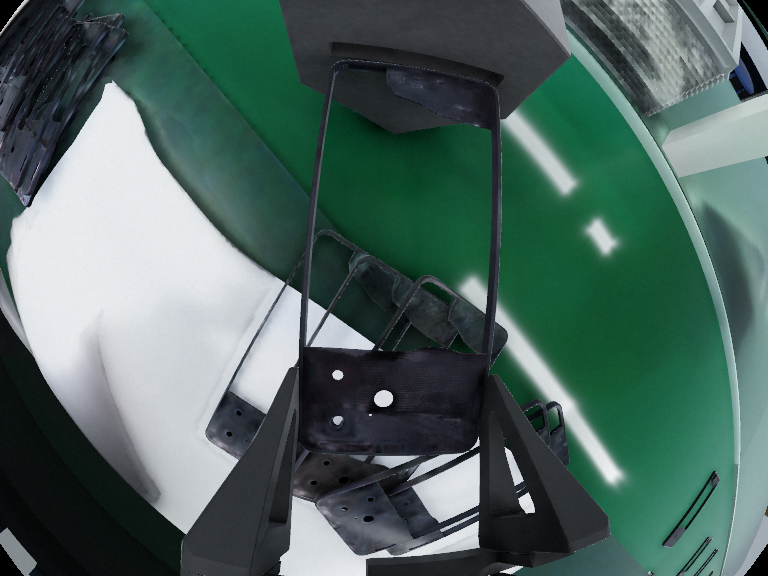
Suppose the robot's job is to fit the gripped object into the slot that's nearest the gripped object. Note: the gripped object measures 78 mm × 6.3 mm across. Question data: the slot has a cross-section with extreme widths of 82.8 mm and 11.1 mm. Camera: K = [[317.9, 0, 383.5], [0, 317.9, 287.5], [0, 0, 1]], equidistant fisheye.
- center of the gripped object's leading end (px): (417, 70)
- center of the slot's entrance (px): (417, 60)
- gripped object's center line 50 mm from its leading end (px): (412, 166)
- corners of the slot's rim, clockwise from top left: (327, 41), (505, 75), (496, 87), (329, 55)
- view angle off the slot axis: 51°
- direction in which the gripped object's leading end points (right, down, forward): [0.08, -1.00, -0.02]
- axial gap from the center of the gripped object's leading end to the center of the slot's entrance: 5.2 mm
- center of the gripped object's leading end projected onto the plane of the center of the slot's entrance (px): (418, 62)
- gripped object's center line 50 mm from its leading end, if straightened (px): (405, 166)
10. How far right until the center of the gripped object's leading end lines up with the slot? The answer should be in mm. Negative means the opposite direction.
-0.3
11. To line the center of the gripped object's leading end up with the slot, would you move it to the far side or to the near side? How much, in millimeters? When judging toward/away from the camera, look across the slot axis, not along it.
near side, 1.5 mm
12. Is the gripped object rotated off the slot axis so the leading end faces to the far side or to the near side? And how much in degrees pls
far side, 1°
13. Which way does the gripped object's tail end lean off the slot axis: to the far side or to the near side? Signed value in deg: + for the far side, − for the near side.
-1
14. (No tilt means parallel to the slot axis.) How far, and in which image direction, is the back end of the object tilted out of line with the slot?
3° to the right
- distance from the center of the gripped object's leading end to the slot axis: 1.6 mm
